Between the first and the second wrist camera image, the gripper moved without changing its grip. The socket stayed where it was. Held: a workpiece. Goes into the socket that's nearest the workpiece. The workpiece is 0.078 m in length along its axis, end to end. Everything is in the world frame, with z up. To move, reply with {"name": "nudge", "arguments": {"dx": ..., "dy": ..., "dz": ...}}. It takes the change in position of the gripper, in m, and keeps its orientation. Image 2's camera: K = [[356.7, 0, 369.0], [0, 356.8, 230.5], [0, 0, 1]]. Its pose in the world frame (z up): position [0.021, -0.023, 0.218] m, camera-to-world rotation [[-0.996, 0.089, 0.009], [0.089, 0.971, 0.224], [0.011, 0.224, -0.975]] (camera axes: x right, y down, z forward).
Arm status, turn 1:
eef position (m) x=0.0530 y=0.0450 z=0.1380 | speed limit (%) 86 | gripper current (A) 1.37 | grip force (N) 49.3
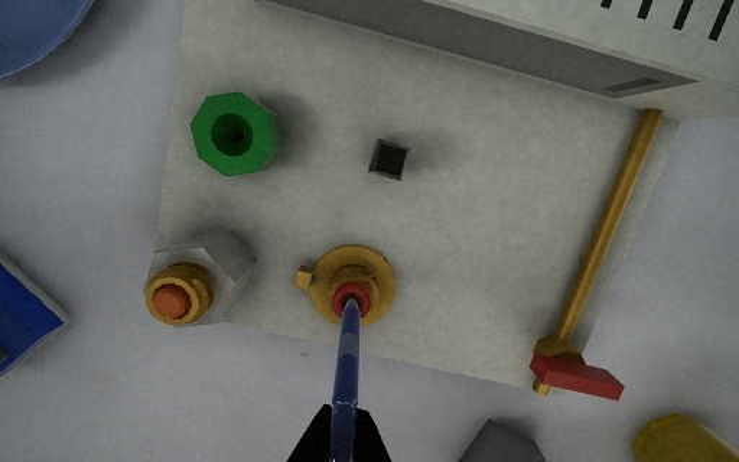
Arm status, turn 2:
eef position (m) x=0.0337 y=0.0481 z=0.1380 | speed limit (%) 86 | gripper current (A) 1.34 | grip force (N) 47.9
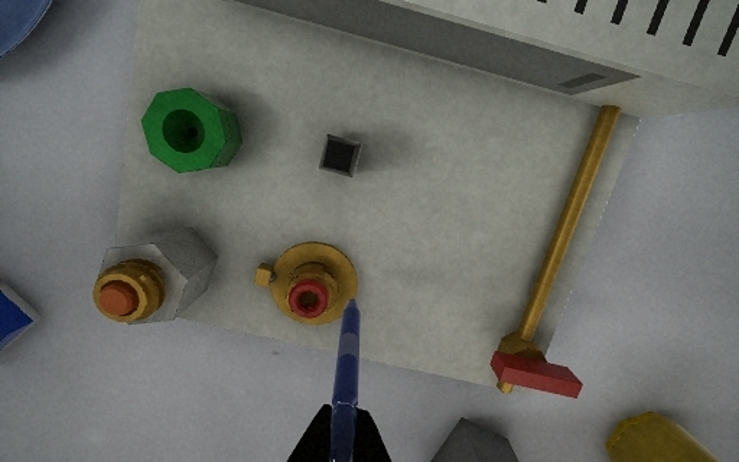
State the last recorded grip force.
47.9 N

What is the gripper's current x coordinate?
0.0337

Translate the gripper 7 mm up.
{"name": "nudge", "arguments": {"dx": 0.0000, "dy": 0.0000, "dz": 0.0070}}
